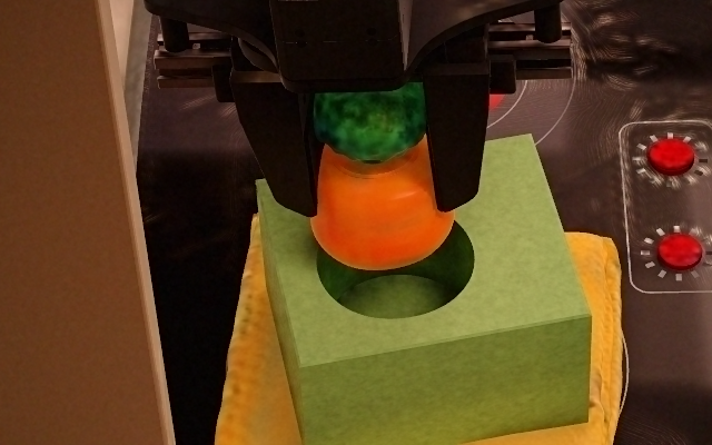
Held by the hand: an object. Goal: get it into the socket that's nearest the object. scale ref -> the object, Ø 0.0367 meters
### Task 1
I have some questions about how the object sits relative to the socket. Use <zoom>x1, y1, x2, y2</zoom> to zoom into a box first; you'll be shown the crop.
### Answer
<zoom>160, 30, 560, 430</zoom>
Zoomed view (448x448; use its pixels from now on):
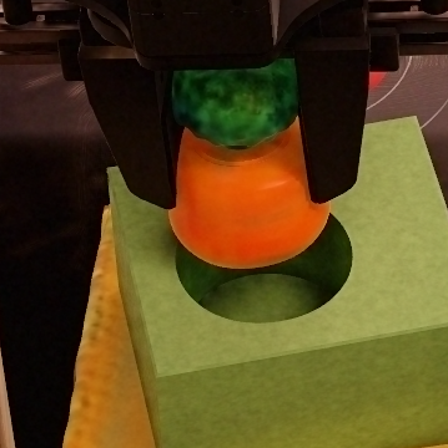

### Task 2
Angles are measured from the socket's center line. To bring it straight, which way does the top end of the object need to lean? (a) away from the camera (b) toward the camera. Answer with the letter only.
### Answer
b

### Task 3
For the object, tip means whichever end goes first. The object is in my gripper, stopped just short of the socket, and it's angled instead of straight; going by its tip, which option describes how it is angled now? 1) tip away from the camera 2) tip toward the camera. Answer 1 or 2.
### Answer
2

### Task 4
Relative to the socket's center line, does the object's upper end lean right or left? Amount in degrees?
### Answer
Left, 3 degrees

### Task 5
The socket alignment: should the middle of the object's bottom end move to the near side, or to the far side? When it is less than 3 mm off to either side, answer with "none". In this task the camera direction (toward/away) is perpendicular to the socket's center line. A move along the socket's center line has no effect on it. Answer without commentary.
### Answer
Near side

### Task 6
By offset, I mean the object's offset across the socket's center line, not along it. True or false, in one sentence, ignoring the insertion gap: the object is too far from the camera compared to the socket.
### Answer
True, it is too far from the camera.

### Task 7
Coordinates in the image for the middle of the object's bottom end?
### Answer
(251, 226)

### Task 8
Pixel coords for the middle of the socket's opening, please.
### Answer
(263, 256)

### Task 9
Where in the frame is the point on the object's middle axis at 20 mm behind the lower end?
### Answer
(243, 155)

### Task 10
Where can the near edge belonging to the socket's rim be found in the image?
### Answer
(267, 324)

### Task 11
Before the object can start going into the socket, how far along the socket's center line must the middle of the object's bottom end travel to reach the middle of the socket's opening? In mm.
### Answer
3.2 mm

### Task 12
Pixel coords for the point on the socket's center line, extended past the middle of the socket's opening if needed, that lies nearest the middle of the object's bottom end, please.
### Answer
(263, 247)

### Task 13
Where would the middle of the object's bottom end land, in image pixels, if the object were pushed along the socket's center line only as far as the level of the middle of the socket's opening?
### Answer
(252, 235)
